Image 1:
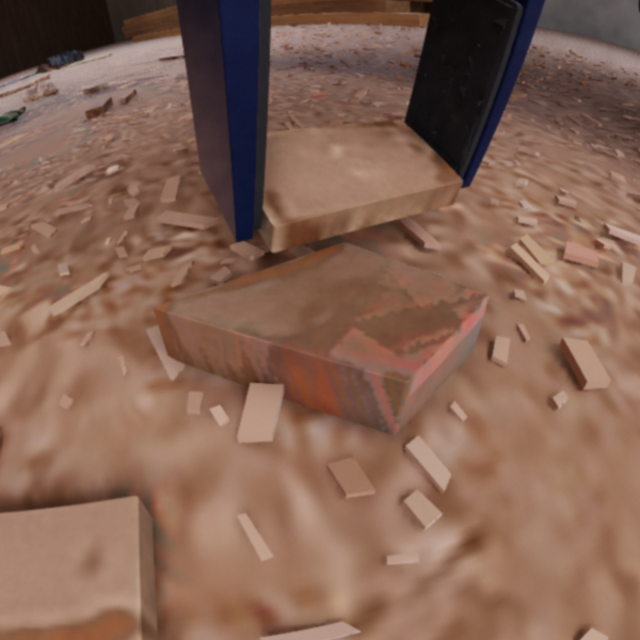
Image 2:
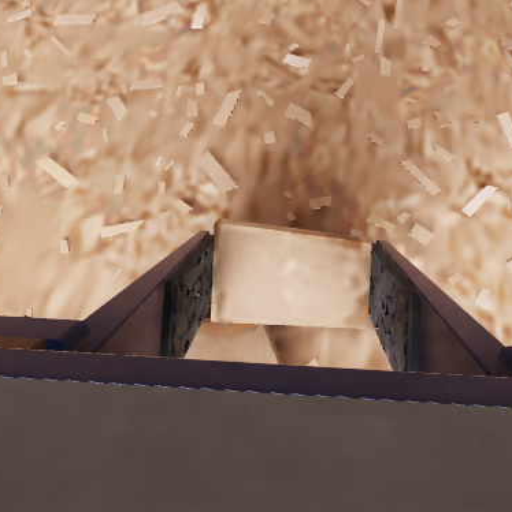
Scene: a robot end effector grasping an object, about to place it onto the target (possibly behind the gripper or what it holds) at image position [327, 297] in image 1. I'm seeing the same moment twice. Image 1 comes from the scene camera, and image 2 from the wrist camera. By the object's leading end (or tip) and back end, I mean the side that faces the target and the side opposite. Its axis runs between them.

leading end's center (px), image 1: [340, 181]
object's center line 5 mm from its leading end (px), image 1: [343, 166]
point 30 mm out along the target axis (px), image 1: [322, 138]
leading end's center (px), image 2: [291, 268]
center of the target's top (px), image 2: [220, 368]
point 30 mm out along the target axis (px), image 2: [202, 388]
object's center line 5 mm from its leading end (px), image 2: [291, 272]
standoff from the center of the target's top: 0.0059 m
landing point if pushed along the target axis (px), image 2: [291, 268]
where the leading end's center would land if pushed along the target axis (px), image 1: [340, 201]
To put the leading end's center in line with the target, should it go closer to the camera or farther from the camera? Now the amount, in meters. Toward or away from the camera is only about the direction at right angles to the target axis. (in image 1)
0.0410 m closer
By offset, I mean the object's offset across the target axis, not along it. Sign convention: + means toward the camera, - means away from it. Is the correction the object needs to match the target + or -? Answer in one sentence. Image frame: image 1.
The correction is +.
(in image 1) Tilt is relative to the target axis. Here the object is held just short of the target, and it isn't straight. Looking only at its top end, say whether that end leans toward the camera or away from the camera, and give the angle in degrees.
Toward the camera, 15°
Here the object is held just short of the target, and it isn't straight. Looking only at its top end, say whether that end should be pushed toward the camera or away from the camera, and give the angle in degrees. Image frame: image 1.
Away from the camera, 15°
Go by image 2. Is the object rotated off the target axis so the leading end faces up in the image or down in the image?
up
